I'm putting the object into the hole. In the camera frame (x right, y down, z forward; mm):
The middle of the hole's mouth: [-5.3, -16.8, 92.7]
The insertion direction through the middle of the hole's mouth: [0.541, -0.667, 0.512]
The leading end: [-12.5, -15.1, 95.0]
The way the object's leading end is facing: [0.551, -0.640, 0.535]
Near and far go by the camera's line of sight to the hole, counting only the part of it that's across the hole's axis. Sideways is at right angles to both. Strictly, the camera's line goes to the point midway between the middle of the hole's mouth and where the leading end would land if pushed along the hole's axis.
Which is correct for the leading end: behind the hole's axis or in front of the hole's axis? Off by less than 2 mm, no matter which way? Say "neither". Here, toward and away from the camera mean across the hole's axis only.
Behind
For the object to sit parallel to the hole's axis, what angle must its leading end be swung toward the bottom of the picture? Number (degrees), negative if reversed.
-1.7
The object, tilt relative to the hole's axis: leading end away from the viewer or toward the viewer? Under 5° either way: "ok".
ok
